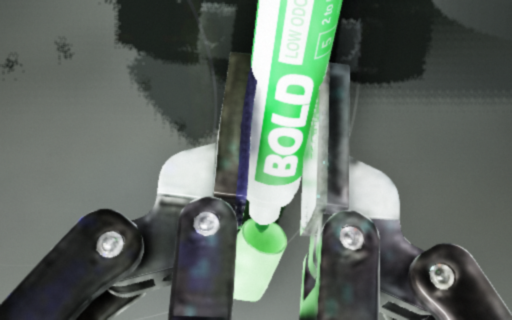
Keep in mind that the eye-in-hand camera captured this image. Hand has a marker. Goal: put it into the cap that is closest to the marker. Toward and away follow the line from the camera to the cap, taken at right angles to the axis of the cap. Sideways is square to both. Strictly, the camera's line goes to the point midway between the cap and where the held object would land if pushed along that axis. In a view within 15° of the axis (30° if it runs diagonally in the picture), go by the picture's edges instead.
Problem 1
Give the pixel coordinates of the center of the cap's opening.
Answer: (264, 235)

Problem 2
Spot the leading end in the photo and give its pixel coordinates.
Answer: (260, 230)

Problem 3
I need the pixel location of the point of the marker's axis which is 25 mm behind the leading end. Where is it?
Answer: (270, 174)

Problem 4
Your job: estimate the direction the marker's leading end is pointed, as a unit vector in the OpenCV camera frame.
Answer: [-0.10, 0.71, 0.69]

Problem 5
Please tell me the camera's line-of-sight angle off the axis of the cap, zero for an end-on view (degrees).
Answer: 45

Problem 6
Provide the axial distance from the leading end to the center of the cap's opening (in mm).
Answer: 3.1

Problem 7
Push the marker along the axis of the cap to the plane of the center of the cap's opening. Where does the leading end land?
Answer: (257, 237)

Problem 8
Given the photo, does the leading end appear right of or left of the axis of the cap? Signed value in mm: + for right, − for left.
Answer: -1.7

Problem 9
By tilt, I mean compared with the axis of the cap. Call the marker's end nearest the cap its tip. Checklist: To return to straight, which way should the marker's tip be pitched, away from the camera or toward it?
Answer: The tip should be pitched 7° toward the camera.

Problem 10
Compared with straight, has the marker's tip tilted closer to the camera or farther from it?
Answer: Farther from the camera.

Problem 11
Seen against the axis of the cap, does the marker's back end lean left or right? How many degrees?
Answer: 11° left

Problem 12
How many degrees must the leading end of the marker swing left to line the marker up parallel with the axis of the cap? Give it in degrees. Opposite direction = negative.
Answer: 11

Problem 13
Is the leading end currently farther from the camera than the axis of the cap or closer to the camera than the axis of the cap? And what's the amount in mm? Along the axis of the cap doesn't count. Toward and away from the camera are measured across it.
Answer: 2.0 mm closer

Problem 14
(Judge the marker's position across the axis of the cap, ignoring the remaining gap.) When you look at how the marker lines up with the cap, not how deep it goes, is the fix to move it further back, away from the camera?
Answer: Yes
